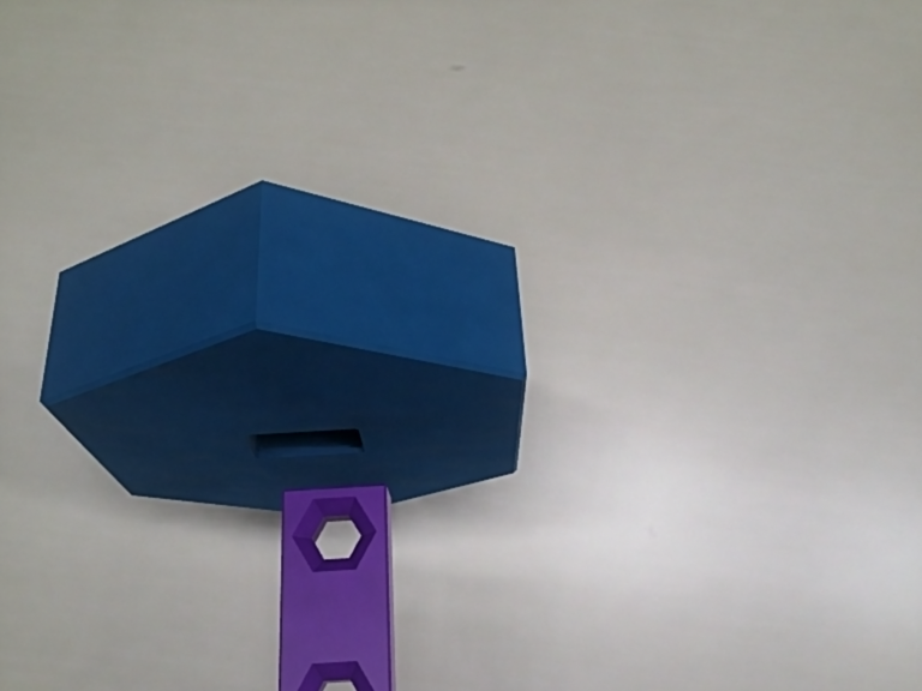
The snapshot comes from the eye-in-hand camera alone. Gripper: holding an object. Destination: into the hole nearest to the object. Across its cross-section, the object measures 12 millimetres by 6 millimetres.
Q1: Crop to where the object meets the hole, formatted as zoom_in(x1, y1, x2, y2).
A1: zoom_in(110, 201, 600, 691)
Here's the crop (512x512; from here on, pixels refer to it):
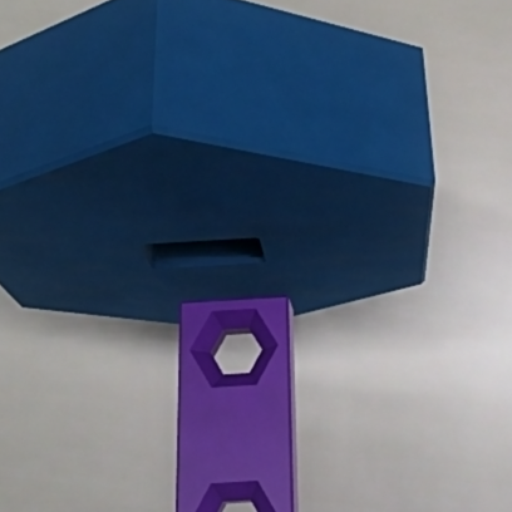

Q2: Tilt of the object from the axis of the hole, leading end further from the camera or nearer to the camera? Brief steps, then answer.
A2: Leading end at (237, 304)
20 mm back along its center line: (238, 491)
If it were straight, that would be at (237, 489)
The difference has a component of 1.9 px further from the camera
At about 1.62 px/mm, that's 1.9 / 1.62 = 1.2 mm
Its tail end leans asin(1.2 / 20) = 3° that way, so its leading end points nearer to the camera
Answer: nearer

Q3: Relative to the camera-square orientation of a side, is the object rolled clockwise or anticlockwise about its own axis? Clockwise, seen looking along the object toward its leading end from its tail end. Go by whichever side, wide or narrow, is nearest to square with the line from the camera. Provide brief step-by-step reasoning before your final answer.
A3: Across its leading end, its midline runs from (184, 308) to (290, 301)
Square to the camera, that would run from (183, 306) to (291, 303)
So it's rolled about 8° anticlockwise
Answer: anticlockwise

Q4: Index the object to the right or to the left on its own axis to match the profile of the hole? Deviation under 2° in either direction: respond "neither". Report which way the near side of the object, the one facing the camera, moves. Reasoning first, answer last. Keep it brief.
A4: Across its leading end, its midline runs from (184, 308) to (290, 301)
Matched to the hole, that would run from (184, 307) to (290, 301)
So it's rolled about 1° to the left
Answer: neither

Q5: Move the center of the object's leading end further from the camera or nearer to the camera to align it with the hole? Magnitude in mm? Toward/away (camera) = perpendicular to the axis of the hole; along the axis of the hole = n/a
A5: 6.5 mm further

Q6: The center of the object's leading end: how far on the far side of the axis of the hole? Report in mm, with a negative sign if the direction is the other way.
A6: -6.5

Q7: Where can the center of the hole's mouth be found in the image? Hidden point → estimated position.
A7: (204, 253)

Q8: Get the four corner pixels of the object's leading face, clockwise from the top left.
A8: (179, 300), (288, 294), (293, 308), (189, 314)

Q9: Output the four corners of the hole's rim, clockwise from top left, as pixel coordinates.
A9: (138, 244), (259, 237), (266, 262), (152, 268)

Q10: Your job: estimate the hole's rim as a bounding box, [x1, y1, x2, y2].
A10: [138, 237, 266, 268]

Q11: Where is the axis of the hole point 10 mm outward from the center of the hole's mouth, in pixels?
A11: (202, 333)

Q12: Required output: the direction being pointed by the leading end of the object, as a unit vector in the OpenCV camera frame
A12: [-0.05, -0.91, 0.40]

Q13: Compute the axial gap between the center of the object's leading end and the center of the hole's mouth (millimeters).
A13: 8.8

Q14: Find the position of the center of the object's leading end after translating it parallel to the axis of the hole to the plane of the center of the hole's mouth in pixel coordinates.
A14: (237, 232)
